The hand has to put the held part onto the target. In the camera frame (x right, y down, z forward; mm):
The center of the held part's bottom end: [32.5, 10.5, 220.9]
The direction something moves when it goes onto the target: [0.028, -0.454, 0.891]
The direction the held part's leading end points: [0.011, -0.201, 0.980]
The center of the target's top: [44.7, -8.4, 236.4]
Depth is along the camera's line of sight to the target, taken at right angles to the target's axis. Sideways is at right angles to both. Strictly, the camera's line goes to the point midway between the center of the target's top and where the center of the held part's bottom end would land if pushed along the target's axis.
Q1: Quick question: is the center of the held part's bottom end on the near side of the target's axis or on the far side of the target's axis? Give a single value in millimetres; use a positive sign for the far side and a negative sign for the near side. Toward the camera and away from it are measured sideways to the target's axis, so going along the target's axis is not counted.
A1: +5.9

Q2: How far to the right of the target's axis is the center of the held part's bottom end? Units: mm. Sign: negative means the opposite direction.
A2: -14.0

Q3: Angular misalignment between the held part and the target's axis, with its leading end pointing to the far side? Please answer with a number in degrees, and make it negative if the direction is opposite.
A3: +14.5

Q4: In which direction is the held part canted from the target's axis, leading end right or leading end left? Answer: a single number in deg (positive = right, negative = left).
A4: -5.4
